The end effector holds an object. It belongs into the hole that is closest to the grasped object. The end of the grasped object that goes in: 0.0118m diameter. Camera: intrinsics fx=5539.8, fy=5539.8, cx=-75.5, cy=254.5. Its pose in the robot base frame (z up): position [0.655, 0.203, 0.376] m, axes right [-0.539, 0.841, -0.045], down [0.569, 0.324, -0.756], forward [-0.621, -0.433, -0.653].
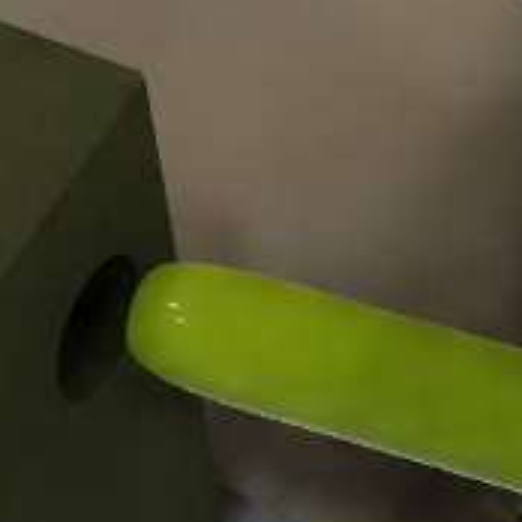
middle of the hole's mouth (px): (98, 328)
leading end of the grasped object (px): (143, 310)
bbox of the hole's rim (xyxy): [57, 253, 138, 402]
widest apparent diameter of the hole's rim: 156 px
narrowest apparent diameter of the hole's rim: 63 px
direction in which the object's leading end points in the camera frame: [-0.88, -0.25, 0.40]
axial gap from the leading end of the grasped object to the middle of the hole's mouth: 5.1 mm
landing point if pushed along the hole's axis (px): (93, 291)

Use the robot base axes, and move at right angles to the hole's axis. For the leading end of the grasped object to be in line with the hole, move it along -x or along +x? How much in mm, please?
0.5 mm -x

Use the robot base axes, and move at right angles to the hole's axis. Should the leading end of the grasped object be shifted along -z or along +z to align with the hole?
-z

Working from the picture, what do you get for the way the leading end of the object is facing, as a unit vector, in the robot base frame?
[0.08, -1.00, -0.03]

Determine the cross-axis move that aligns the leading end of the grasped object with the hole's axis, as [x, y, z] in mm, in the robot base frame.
[-0.5, 0.0, -4.7]

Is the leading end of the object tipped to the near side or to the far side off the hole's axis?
near side

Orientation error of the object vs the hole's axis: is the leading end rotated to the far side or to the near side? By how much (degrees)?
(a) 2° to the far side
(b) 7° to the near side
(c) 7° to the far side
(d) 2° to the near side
d

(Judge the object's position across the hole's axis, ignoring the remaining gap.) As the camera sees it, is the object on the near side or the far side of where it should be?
the near side

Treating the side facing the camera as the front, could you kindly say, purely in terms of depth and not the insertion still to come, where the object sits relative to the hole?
In front of it
